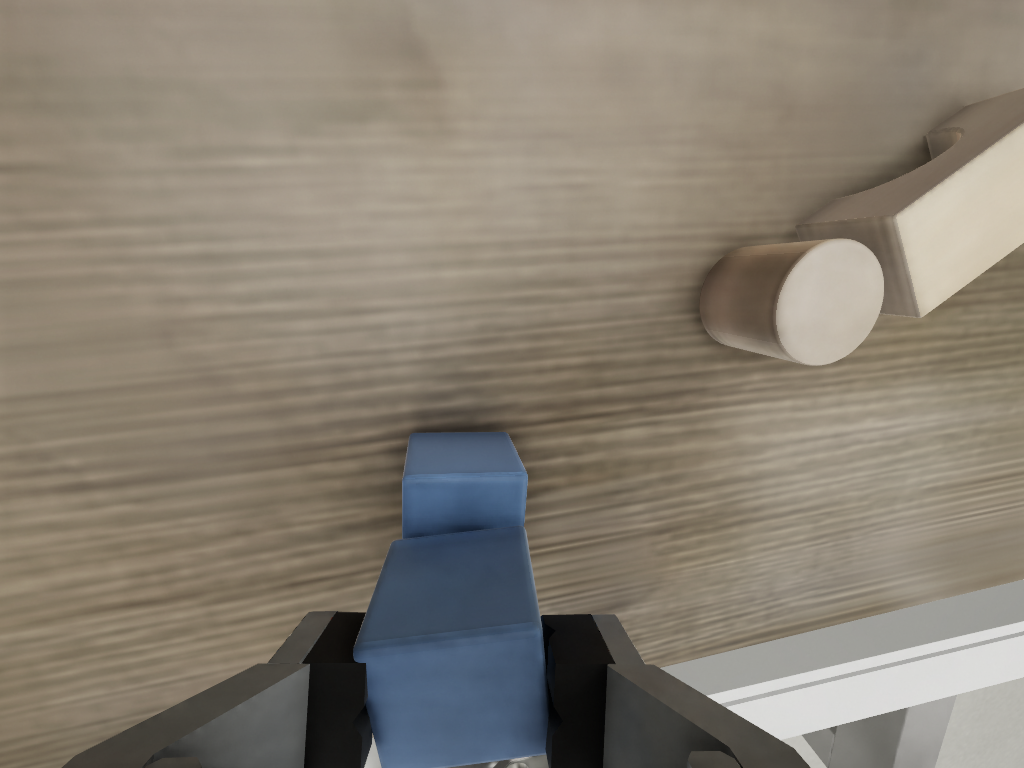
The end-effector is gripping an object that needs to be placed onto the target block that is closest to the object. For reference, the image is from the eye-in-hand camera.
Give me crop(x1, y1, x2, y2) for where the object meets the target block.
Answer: crop(220, 388, 600, 768)
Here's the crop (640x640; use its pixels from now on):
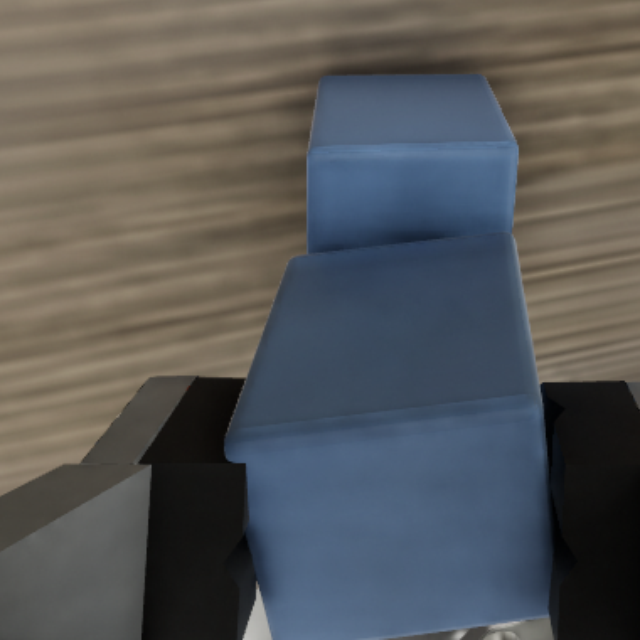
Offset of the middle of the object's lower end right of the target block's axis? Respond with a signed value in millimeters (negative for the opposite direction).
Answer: -1
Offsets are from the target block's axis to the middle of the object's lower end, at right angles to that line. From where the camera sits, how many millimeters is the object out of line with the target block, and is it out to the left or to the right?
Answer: 1 mm, to the left
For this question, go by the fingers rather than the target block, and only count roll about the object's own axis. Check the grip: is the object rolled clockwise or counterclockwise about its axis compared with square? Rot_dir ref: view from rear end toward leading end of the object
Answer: counterclockwise
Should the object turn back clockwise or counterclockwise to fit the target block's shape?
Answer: clockwise
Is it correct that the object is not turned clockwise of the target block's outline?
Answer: Yes
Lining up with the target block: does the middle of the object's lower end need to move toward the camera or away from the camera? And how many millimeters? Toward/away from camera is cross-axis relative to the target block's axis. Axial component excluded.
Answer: 9 mm toward
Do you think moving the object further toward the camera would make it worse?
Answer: No
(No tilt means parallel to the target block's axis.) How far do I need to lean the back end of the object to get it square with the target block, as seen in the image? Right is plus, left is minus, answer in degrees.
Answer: 7°
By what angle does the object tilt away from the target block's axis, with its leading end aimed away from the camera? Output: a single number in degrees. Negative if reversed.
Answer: 0
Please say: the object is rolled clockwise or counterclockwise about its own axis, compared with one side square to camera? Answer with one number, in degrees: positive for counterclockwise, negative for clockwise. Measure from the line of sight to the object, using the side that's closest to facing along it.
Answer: 11
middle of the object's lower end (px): [414, 328]
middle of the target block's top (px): [412, 246]
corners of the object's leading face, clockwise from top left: [285, 252], [514, 225], [532, 397], [321, 423]
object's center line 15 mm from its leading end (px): [406, 427]
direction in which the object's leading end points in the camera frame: [-0.05, -0.27, 0.96]
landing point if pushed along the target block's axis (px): [411, 303]
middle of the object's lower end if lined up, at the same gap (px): [415, 268]
